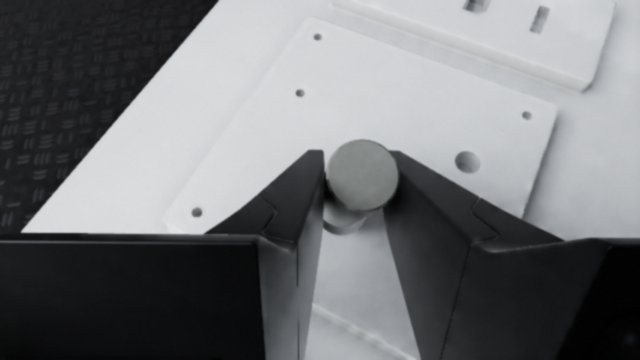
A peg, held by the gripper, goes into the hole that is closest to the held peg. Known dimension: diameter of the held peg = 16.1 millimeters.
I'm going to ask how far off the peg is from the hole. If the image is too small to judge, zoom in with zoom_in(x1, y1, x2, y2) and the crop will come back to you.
zoom_in(230, 40, 490, 300)
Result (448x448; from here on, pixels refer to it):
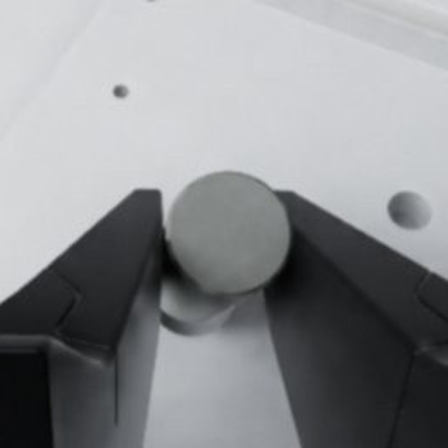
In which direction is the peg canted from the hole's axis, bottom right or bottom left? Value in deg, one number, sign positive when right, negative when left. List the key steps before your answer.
Bottom at [191, 280]
30 mm back along its center line: [210, 256]
If it were straight, that would be at [193, 208]
The difference has a component of 18.2 px right
At about 6.52 px/mm, that's 18.2 / 6.52 = 2.8 mm
Its top leans asin(2.8 / 30) = 5° that way, so its bottom points left
Final answer: -5
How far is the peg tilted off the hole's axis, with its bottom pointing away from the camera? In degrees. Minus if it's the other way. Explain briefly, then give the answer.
Bottom at [191, 280]
30 mm back along its center line: [210, 256]
If it were straight, that would be at [193, 208]
The difference has a component of 44.3 px closer to the camera
At about 5.85 px/mm, that's 44.3 / 5.85 = 7.6 mm
Its top leans asin(7.6 / 30) = 15° that way, so its bottom points farther from the camera
Final answer: 15
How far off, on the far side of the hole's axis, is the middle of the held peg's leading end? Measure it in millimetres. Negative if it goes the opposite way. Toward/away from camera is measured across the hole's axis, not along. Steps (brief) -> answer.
Bottom at [191, 280], hole at [192, 294]
Gap along the axis ≈ 6.2 mm
Pushed straight in, it lands at [191, 292]
Its miss has a component of 2.4 px farther from the camera
Scale that way ≈ 4.65 px/mm
Offset = 2.4 / 4.65 = 0.5 mm
Final answer: 0.5
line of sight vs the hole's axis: 21°
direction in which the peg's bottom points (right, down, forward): [-0.05, 0.18, 0.98]
